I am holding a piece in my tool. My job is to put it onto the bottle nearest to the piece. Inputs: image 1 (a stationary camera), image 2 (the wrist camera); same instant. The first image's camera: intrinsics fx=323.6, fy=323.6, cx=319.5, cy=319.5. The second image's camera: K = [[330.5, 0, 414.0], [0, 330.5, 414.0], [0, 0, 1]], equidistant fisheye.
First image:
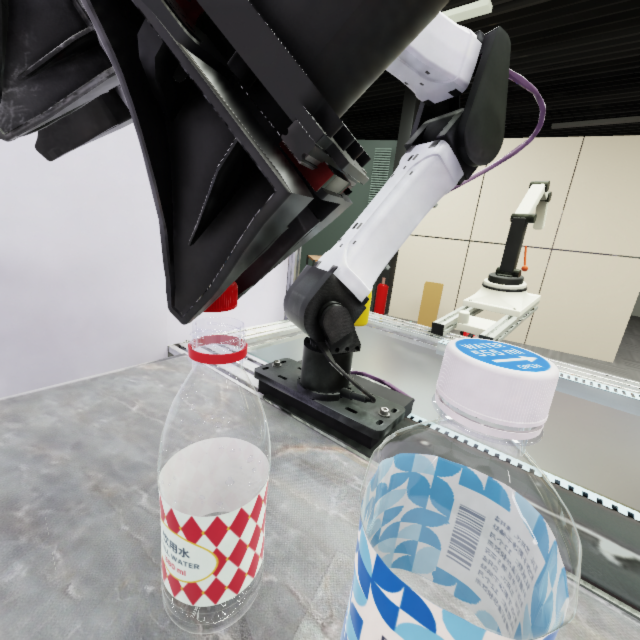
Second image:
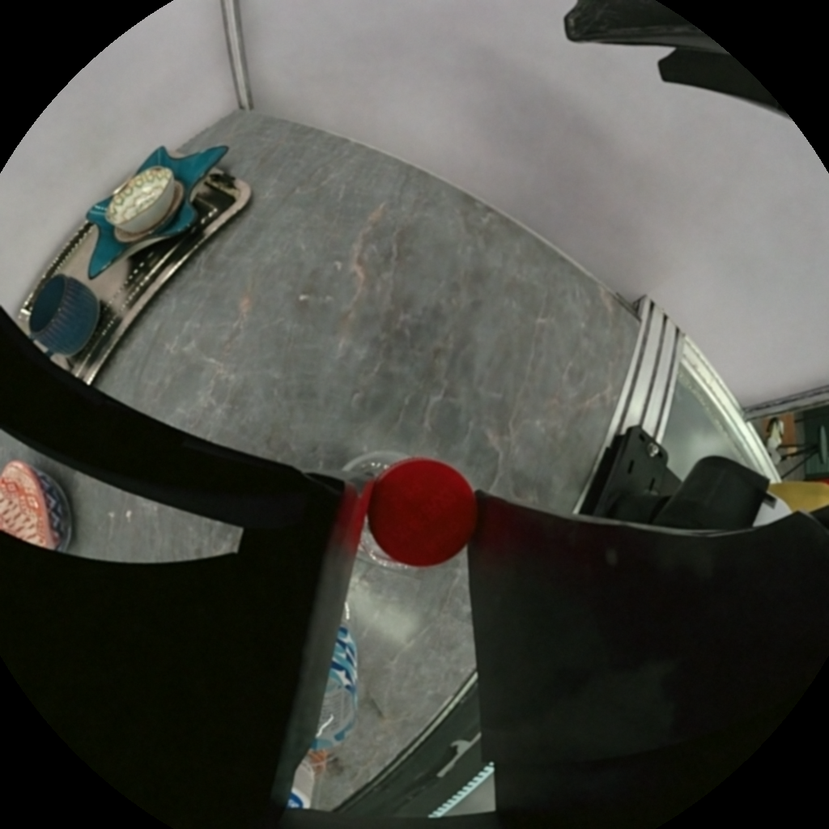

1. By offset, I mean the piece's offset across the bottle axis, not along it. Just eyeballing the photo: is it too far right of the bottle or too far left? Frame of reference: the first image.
It's too far left.
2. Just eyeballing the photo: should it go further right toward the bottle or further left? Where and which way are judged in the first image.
It should go further right.
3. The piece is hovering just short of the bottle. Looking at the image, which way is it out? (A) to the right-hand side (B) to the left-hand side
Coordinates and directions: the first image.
B
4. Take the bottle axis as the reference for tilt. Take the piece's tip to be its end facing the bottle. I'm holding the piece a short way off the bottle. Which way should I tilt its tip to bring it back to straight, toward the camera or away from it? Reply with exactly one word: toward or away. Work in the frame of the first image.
toward
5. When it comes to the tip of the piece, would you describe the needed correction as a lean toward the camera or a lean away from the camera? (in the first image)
Toward
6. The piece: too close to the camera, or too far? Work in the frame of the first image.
Too far
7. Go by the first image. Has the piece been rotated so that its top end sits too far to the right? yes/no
yes
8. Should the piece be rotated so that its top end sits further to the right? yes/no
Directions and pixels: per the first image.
no
